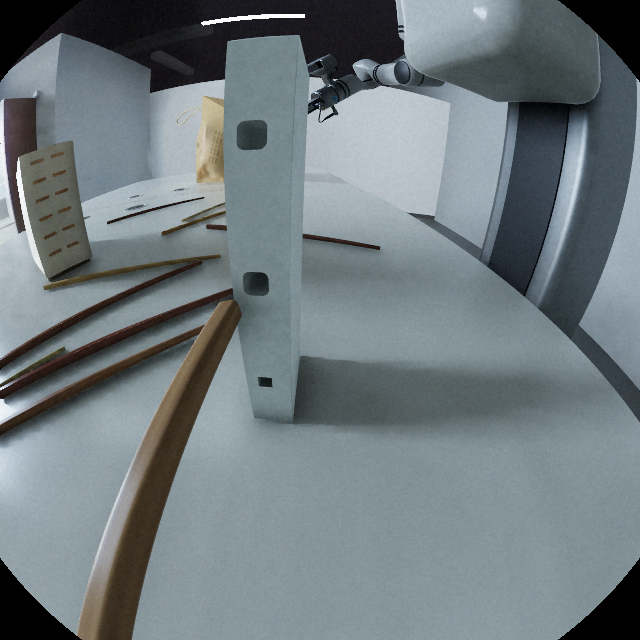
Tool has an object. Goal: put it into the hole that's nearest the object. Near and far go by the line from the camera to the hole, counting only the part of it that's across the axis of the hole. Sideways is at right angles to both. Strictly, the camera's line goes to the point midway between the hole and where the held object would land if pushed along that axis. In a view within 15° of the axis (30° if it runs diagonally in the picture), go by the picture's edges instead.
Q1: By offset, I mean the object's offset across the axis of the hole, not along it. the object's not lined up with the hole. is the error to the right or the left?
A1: to the left

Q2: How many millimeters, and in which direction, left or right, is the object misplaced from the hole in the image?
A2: 3.4 mm, left

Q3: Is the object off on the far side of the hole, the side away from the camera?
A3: Yes

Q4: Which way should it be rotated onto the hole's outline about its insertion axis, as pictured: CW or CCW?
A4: CW

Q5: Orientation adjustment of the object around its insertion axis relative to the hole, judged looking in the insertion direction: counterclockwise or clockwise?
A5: clockwise

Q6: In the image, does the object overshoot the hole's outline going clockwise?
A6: No.
